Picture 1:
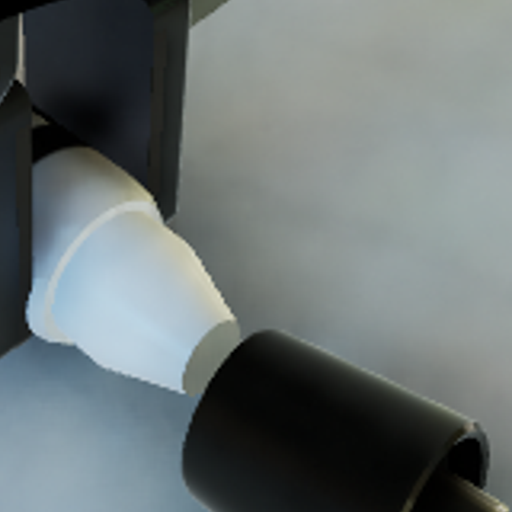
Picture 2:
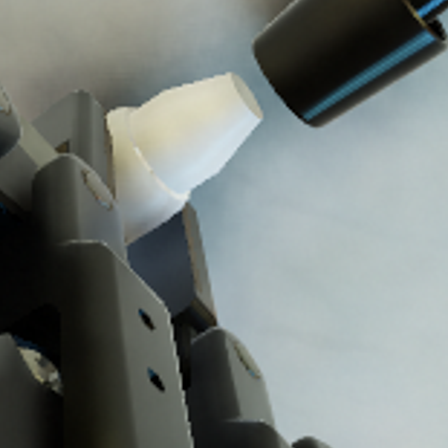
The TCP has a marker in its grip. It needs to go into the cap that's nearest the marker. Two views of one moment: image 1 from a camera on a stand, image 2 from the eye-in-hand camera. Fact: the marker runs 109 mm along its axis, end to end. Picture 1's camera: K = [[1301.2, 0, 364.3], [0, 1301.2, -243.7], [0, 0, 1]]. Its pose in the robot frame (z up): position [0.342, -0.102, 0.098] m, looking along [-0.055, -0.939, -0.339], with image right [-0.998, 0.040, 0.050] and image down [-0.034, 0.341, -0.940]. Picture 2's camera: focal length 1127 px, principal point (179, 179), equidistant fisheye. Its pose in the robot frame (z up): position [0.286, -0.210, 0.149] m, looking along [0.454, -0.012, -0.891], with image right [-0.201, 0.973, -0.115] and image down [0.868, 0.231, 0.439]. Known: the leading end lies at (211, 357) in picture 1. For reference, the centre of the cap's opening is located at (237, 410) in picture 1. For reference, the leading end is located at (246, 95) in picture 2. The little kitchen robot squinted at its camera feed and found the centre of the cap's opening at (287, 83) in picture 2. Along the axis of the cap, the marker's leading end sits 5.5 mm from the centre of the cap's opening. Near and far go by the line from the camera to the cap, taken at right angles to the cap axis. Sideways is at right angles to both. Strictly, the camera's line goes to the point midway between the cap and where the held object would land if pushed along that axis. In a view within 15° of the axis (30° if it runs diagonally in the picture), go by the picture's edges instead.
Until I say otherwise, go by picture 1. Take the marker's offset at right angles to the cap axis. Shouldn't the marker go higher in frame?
No
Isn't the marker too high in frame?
Yes
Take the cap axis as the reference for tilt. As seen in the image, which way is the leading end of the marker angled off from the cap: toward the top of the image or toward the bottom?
bottom
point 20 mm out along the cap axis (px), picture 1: (90, 316)
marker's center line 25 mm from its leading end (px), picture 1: (55, 230)
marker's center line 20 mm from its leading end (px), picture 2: (137, 166)
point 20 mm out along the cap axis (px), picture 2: (184, 160)
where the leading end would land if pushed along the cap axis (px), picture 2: (275, 73)
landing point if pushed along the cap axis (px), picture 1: (253, 383)
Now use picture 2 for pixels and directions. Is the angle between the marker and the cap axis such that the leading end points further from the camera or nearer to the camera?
further
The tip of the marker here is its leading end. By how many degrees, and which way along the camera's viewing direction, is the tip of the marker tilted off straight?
4° away from the camera
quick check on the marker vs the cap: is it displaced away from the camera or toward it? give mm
toward the camera, 1.9 mm
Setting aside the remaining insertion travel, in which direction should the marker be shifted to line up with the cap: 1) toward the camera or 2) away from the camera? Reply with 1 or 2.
2
